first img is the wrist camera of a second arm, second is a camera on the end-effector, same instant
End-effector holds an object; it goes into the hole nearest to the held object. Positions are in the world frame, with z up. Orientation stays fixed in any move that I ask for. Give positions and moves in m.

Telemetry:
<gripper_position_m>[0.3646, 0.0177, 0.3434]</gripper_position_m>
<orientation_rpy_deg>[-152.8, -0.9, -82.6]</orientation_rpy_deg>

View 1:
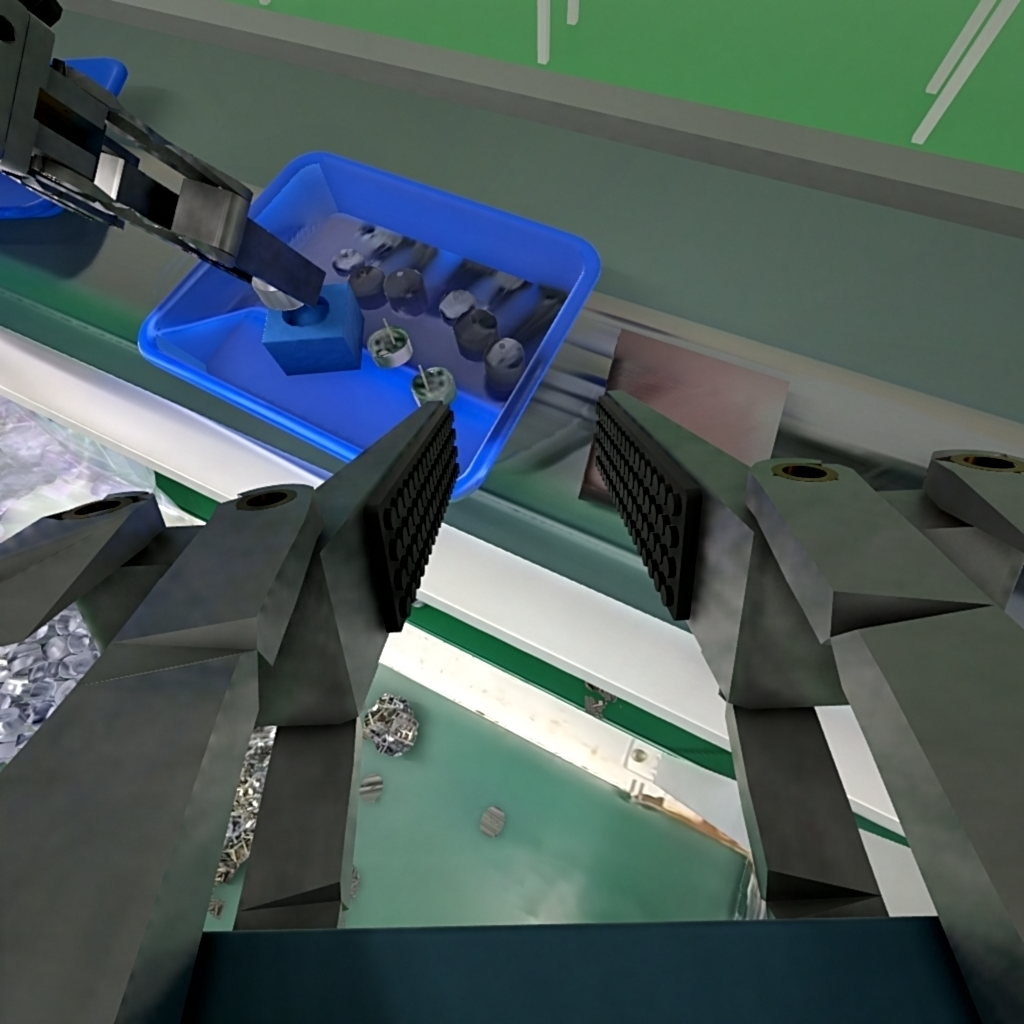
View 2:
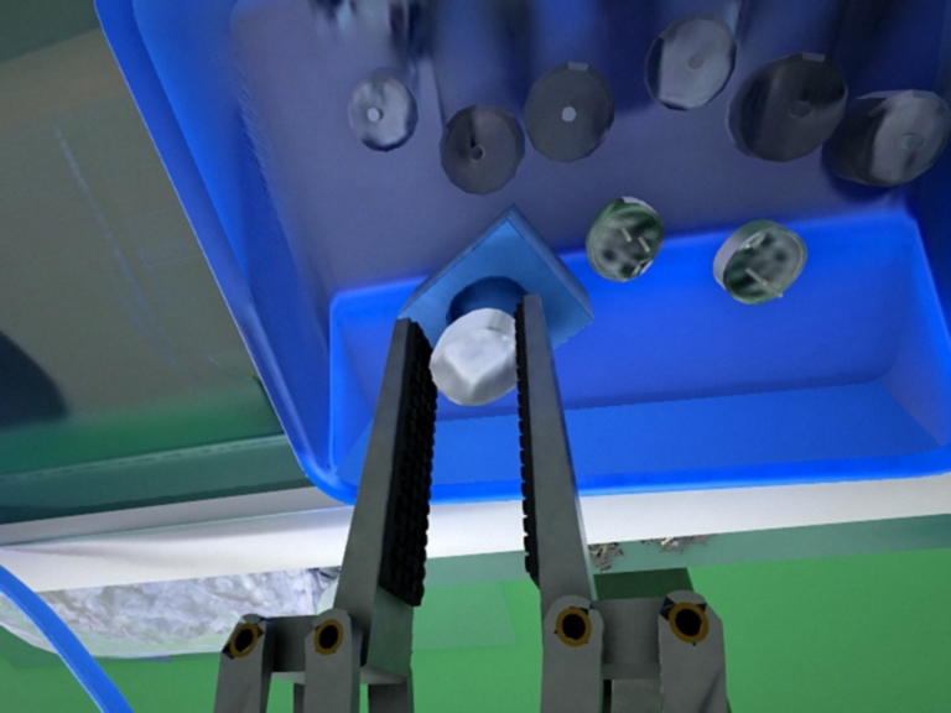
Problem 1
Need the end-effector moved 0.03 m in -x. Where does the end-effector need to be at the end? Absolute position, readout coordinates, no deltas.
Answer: [0.3346, 0.0177, 0.3434]
